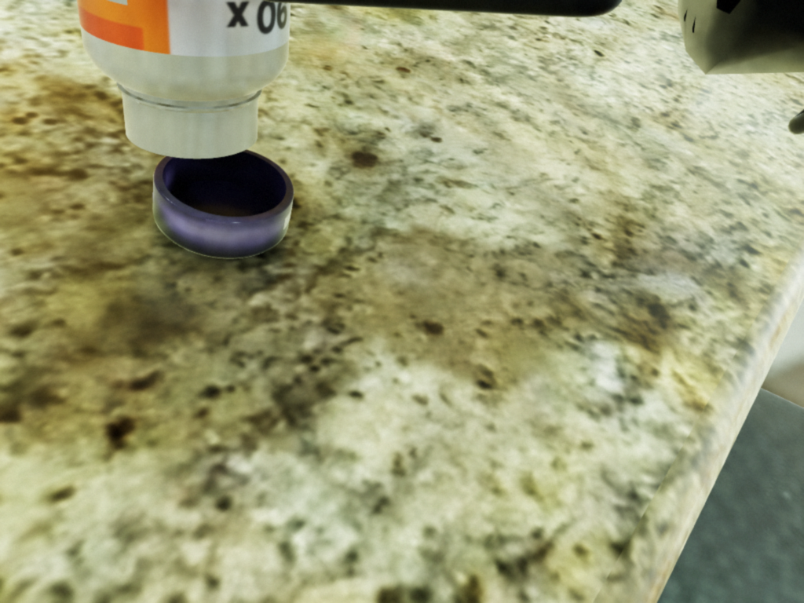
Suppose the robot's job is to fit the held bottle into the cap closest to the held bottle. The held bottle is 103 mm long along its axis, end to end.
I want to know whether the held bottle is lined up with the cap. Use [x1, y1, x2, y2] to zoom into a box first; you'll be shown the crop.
[0, 0, 370, 370]
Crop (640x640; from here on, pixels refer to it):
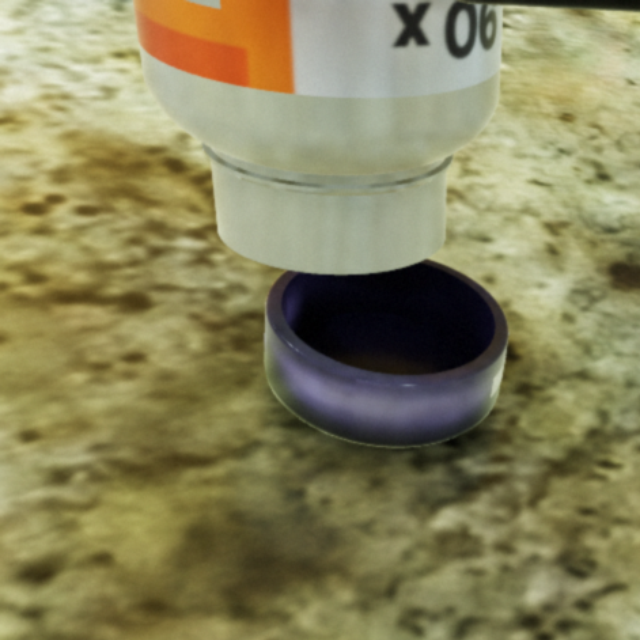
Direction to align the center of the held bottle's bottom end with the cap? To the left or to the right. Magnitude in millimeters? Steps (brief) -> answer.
Lower end at (334,229), cap at (391,312)
Gap along the axis ≈ 13.9 mm
Pushed straight in, it lands at (330,302)
Its miss has a component of 61.6 px to the left
Scale that way ≈ 6.22 px/mm
Offset = 61.6 / 6.22 = 9.9 mm
=> 9.9 mm right
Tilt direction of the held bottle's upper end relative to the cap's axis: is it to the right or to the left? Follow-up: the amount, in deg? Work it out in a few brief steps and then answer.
Lower end at (334,229)
30 mm back along its center line: (326,31)
If it were straight, that would be at (345,44)
The difference has a component of 21.5 px to the left
At about 7.36 px/mm, that's 21.5 / 7.36 = 2.9 mm
Its upper end leans asin(2.9 / 30) = 6° that way, so its lower end points to the right
=> 6 degrees left
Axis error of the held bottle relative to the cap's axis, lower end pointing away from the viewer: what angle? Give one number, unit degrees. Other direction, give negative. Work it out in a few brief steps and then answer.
If it were straight, the held bottle would be seen about 60° from end-on
It's seen about 68° from end-on
Its upper end leans 68 - 60 = 8° away from the viewer, so its lower end points toward the viewer
=> -8
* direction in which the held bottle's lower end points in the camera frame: [-0.13, 0.81, 0.57]
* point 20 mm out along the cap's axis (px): (401,206)
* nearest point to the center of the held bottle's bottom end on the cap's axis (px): (398,239)
